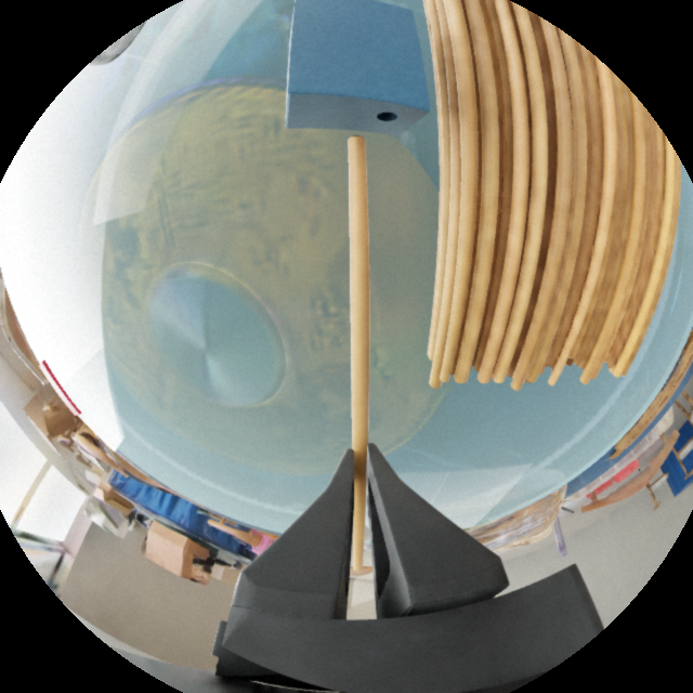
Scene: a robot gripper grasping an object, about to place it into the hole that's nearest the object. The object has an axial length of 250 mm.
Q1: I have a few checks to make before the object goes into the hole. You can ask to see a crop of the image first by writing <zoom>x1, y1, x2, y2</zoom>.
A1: <zoom>290, 90, 420, 220</zoom>
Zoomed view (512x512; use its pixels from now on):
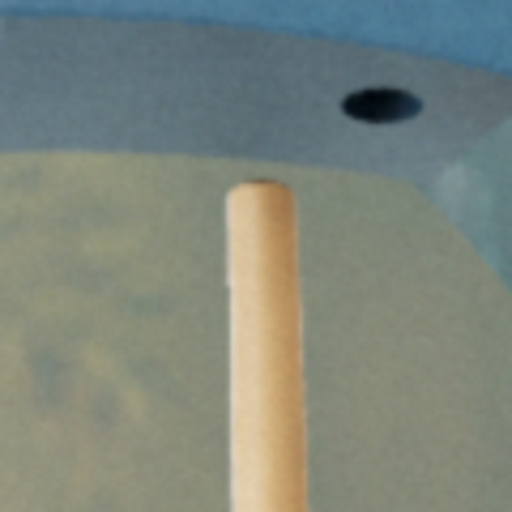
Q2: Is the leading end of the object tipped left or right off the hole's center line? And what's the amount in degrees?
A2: 0°
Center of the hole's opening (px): x=381, y=105
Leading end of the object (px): x=261, y=188
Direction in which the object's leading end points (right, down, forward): [-0.02, -0.93, -0.36]
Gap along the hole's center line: 8.3 mm
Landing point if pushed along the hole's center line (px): x=258, y=104
